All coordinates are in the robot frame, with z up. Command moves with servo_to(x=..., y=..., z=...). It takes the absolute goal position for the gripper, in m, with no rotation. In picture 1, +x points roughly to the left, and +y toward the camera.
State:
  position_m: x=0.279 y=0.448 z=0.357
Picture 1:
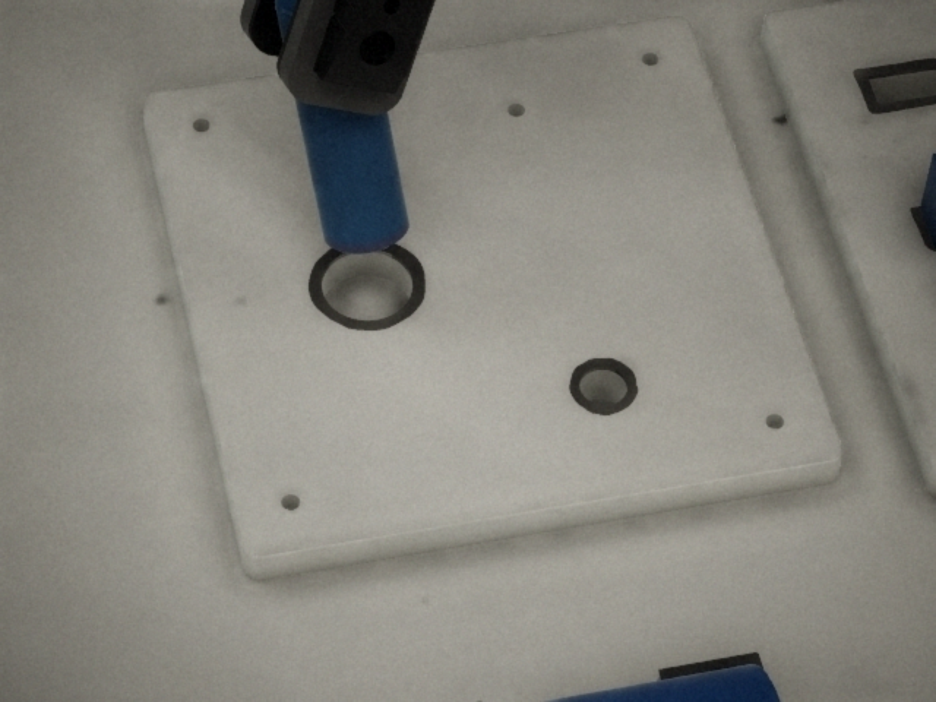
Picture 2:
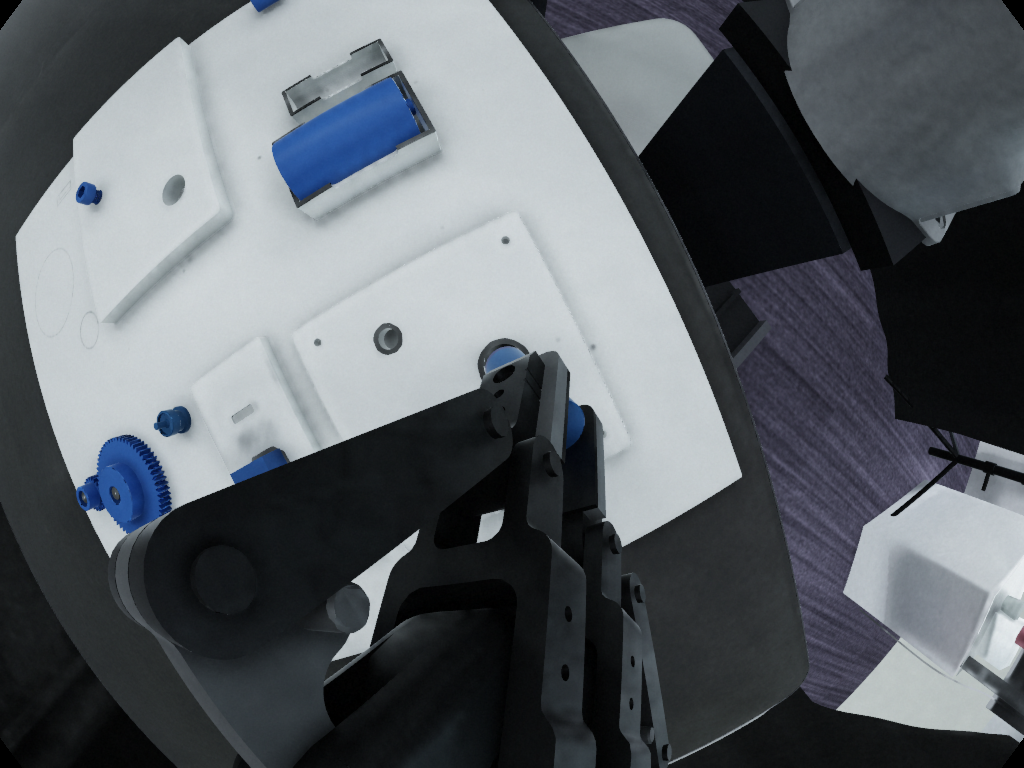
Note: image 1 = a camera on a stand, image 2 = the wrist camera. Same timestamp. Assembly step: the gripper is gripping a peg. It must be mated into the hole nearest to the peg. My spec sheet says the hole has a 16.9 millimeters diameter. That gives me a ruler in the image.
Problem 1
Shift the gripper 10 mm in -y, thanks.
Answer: servo_to(x=0.279, y=0.438, z=0.357)
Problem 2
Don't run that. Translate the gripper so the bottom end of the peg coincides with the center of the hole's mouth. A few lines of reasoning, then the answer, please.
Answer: Now at x=0.279 y=0.448 z=0.357
Move by x=0.000 y=0.000 z=-0.016
x: 0.279 + 0.000 = 0.279
y: 0.448 + 0.000 = 0.448
z: 0.357 - 0.016 = 0.341
Final answer: servo_to(x=0.279, y=0.448, z=0.341)
